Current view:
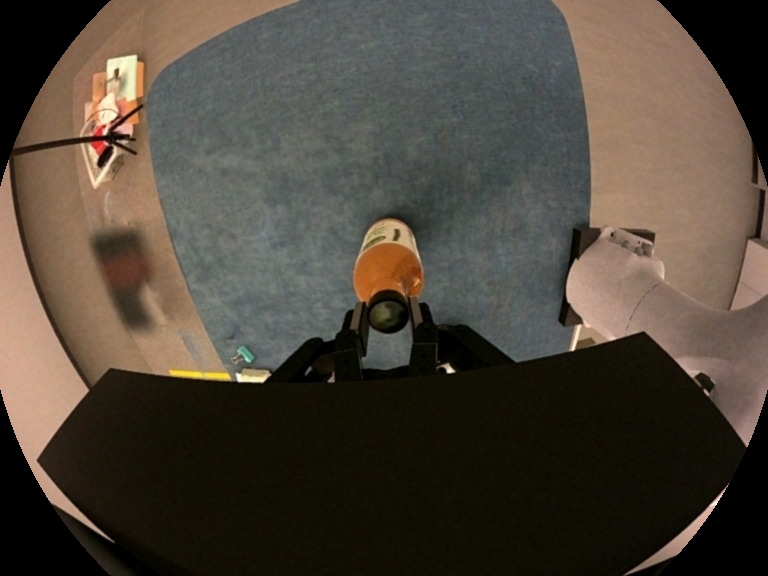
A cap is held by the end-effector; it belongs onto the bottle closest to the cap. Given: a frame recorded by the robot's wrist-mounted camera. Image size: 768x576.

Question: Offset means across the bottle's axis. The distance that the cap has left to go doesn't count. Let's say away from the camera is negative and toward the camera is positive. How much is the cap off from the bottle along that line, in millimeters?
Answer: +1.7 mm

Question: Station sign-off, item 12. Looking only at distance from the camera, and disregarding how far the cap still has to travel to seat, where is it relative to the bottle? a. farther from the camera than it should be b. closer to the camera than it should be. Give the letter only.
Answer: b

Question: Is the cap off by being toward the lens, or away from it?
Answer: Toward the lens, 1.7 mm.
